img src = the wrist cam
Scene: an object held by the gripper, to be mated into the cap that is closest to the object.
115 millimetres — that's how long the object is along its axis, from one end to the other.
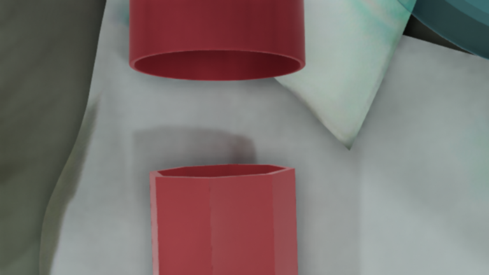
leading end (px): [221, 169]
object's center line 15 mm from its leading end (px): [223, 246]
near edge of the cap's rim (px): [217, 49]
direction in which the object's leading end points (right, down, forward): [-0.03, -1.00, -0.02]
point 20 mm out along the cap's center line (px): [219, 170]
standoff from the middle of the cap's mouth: 20 mm
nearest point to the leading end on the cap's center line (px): [219, 169]
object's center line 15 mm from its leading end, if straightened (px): [222, 247]
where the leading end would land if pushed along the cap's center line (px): [219, 67]
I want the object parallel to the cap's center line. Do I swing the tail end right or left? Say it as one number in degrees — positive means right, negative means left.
-1
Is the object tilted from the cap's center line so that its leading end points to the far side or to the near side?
near side
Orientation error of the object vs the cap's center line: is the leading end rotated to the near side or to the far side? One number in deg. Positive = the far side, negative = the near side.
-2
